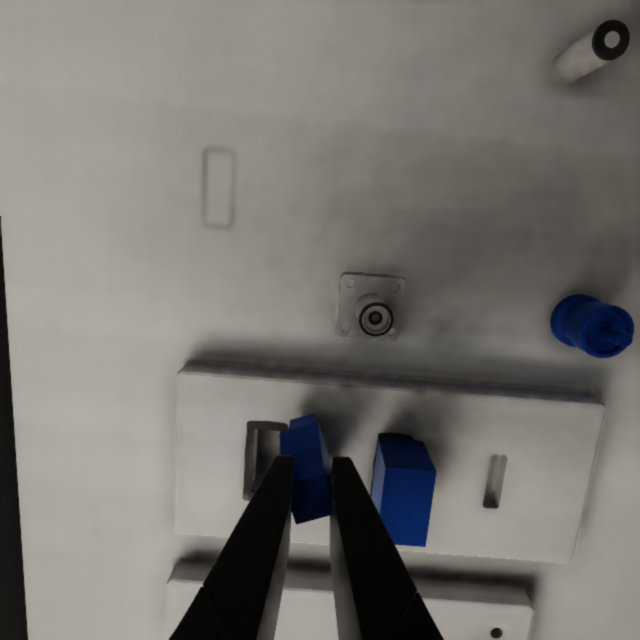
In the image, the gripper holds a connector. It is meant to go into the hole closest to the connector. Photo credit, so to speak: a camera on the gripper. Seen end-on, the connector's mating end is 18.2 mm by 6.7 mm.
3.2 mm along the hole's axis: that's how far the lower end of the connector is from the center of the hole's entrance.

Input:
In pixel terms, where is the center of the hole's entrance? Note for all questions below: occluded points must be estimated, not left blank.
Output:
(265, 462)
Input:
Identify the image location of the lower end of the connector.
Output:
(311, 447)
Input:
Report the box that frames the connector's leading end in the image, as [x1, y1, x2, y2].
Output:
[289, 413, 333, 480]
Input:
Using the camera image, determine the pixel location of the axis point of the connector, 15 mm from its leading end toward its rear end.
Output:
(310, 475)
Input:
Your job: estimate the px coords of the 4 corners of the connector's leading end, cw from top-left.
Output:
(289, 420), (314, 413), (333, 474), (309, 480)
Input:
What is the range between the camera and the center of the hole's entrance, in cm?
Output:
13.9 cm
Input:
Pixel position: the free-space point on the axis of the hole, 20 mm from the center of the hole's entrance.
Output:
(255, 504)
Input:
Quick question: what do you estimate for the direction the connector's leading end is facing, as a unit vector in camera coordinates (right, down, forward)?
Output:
[0.00, -0.17, 0.99]
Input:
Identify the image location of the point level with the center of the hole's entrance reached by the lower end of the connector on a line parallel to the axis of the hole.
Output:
(312, 441)
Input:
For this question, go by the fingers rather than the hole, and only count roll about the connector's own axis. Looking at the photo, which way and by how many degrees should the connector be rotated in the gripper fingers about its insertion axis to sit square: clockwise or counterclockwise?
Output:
clockwise, 19°
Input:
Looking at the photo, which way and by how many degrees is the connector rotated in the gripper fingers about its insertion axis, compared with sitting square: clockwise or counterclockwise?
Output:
counterclockwise, 19°
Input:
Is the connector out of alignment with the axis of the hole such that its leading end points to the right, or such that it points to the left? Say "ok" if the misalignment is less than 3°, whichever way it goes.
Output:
ok
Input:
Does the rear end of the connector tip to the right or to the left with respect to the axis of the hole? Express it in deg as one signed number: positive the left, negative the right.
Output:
0
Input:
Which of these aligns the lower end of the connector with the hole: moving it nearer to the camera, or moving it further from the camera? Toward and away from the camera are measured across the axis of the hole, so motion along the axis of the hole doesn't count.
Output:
Further
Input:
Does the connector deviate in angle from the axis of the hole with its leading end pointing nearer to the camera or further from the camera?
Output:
Further
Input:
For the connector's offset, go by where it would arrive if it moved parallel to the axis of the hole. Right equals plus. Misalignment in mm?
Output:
12 mm
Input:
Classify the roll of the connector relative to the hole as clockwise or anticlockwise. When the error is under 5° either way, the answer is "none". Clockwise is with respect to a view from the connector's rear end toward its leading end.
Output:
Anticlockwise
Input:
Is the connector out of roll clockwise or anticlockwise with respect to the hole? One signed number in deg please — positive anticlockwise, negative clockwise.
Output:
21
